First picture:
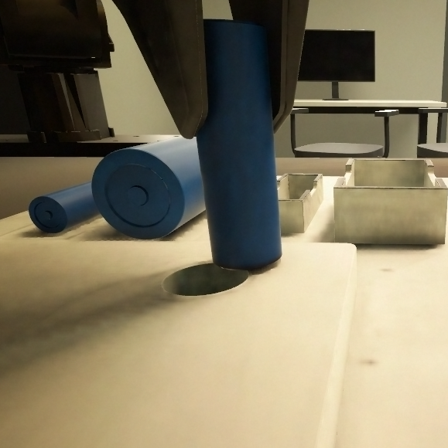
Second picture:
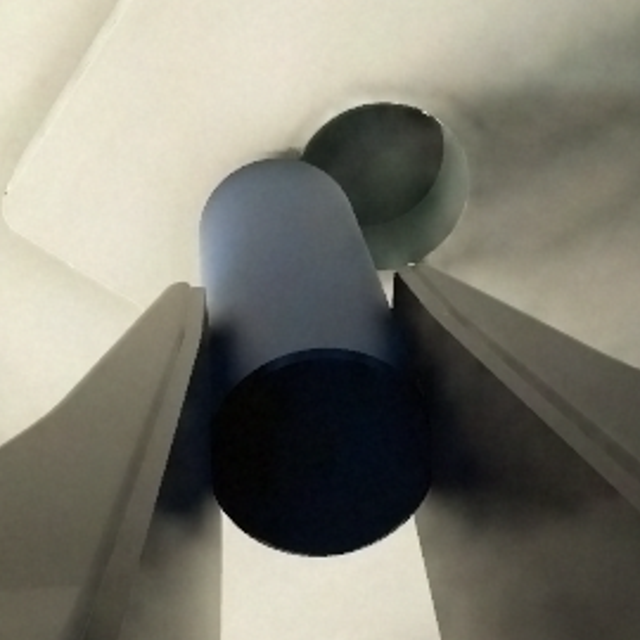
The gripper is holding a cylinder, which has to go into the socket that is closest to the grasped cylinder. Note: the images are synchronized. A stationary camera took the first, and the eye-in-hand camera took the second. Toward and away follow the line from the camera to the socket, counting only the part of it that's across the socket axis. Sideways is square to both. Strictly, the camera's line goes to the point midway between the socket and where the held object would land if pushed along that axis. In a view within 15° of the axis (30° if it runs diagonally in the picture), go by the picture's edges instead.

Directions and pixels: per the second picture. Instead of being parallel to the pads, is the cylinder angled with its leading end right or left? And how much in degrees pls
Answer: Left, 1°

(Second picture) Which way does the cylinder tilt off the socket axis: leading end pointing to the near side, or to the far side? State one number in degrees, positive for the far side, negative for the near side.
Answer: 1

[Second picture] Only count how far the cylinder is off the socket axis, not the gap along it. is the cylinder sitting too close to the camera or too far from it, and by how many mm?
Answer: too far from the camera, 1.0 mm

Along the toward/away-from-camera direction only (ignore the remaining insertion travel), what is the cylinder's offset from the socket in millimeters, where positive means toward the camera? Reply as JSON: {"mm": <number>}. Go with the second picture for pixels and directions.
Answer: {"mm": -1.0}

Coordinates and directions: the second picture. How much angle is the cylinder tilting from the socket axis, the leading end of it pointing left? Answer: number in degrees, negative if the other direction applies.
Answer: 1
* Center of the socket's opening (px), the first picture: (206, 277)
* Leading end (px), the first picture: (248, 257)
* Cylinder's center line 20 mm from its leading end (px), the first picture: (239, 172)
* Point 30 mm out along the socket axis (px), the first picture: (187, 133)
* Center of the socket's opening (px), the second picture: (380, 188)
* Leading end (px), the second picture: (277, 232)
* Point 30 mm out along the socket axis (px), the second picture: (428, 300)
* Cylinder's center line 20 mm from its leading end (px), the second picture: (291, 303)
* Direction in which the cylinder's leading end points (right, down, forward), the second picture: [-0.04, -0.36, 0.93]
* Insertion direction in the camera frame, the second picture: [-0.03, -0.38, 0.92]
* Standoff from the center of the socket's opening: 1.0 mm
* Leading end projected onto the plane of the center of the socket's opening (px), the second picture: (276, 229)
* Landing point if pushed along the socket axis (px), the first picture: (248, 262)
